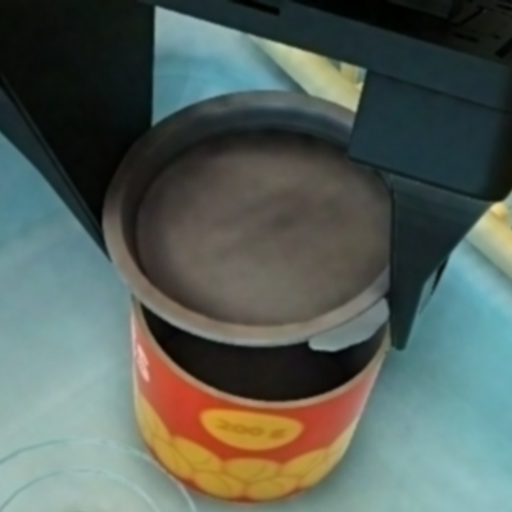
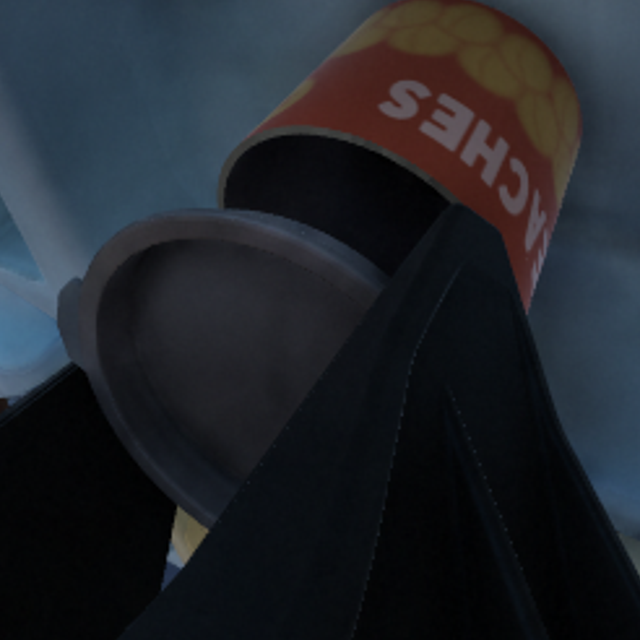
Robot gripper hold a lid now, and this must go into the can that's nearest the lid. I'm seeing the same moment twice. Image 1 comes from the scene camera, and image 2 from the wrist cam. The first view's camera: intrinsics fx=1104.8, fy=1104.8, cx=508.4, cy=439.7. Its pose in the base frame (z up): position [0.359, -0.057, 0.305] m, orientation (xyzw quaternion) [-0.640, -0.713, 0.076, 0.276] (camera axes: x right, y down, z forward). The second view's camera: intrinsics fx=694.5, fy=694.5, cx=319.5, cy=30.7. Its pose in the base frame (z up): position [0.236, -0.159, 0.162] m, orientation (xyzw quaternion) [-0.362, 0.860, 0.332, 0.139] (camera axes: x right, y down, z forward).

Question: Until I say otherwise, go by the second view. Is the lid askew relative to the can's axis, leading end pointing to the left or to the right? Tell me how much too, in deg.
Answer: 1° left

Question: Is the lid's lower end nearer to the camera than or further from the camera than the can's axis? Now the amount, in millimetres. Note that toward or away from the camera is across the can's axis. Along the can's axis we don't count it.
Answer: 3.0 mm nearer

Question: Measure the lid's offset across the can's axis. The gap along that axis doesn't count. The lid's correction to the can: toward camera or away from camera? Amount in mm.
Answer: Away from camera, 3.0 mm.

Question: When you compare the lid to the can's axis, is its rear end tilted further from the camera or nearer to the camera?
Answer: Nearer

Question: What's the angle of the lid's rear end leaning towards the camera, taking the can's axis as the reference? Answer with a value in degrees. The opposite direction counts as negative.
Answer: 12
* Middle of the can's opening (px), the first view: (268, 295)
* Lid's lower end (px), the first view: (269, 231)
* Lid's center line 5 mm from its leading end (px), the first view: (267, 217)
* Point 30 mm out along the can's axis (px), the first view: (284, 215)
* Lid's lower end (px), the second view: (282, 370)
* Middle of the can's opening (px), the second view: (354, 264)
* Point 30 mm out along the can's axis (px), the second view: (268, 404)
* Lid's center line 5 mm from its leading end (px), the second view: (267, 394)
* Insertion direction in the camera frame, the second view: [0.48, -0.47, 0.74]
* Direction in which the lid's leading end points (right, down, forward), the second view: [0.40, -0.32, 0.86]
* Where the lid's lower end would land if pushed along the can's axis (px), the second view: (355, 253)
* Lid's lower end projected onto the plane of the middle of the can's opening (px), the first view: (256, 299)

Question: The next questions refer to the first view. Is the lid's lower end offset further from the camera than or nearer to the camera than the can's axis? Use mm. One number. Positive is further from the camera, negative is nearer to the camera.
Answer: -1.9

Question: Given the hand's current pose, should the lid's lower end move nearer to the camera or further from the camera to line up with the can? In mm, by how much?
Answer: 1.9 mm further

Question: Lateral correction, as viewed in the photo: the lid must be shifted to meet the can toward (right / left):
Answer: Right

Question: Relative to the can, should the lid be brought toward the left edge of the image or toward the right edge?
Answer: It should be brought toward the right edge.

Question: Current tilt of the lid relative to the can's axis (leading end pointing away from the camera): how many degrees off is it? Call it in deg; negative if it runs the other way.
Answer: 3

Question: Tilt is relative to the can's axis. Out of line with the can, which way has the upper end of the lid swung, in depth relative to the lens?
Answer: Toward the lens
